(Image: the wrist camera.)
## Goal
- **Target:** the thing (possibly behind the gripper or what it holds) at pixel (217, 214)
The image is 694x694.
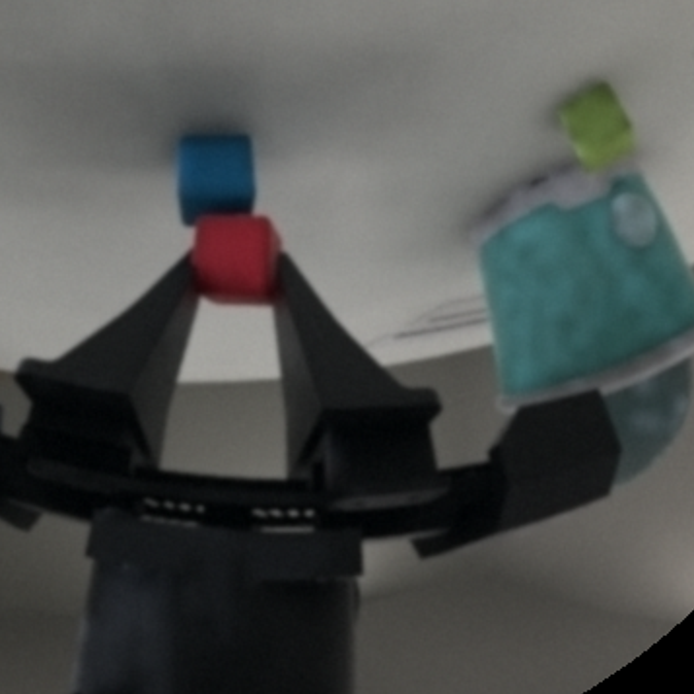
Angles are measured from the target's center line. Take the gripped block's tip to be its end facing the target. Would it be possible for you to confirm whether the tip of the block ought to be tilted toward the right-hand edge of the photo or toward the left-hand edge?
It ought to be tilted toward the left-hand edge.

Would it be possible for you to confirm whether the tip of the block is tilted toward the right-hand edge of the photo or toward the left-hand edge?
It is tilted toward the right-hand edge.

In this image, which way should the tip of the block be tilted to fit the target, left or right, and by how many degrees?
Left, 7 degrees

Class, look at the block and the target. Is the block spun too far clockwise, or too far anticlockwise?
anticlockwise

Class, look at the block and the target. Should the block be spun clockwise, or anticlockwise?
clockwise

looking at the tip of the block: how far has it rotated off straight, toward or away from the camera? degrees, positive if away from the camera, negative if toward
-5°

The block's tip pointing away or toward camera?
toward

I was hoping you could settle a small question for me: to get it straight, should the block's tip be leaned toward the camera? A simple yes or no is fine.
No

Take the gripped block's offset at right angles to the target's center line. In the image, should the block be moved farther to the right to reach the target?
No

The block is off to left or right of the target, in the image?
Right

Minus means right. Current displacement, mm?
-8.3 mm

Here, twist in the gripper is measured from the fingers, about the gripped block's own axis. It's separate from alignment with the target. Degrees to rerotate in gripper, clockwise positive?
+15°
